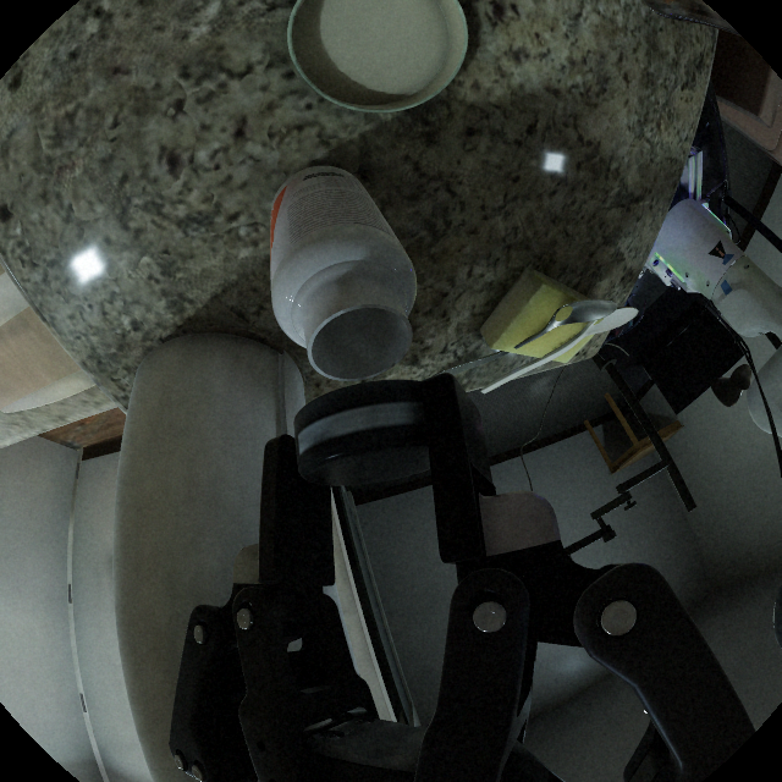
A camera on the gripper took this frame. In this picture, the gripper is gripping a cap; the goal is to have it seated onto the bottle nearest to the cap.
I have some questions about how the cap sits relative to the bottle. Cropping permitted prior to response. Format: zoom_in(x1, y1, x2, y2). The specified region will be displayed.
zoom_in(230, 280, 480, 530)
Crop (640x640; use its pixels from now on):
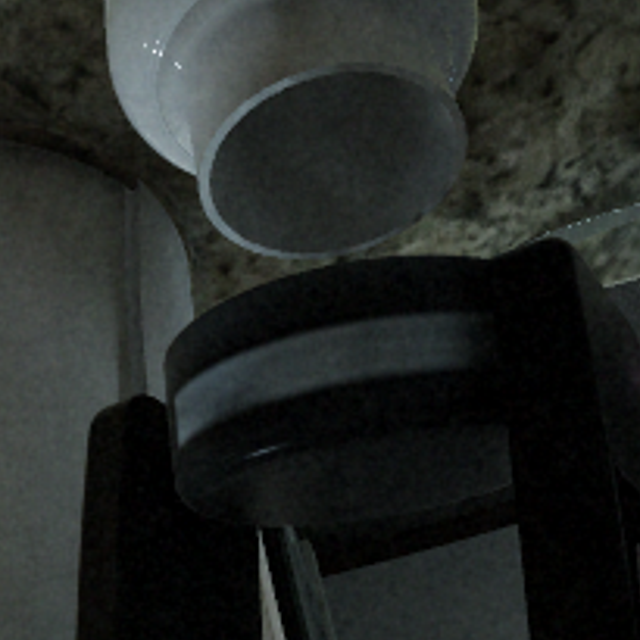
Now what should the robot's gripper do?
Tilt the cap's tail end 6.4 degrees right and 9.9 degrees to the near side, pivoting on its leading end. Move the cap 2.6 mm right and 1.6 mm to the near side. Then push it straight on.
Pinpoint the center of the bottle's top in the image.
(336, 171)
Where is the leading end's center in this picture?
(363, 346)
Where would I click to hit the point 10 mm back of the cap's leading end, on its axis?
(379, 441)
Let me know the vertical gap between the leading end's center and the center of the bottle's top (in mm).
22.6
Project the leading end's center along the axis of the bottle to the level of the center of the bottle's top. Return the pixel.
(316, 186)
